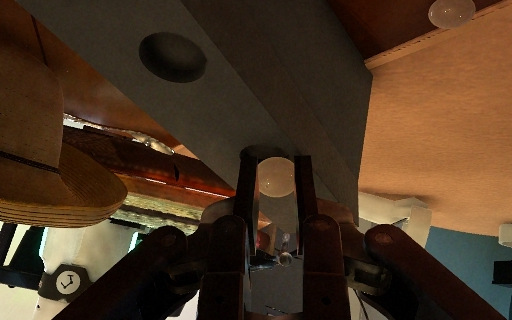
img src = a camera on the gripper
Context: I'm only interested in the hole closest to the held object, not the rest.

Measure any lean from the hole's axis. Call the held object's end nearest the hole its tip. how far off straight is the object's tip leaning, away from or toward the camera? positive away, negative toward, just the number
+23°
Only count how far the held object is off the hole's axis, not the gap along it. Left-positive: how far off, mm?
-5.8 mm
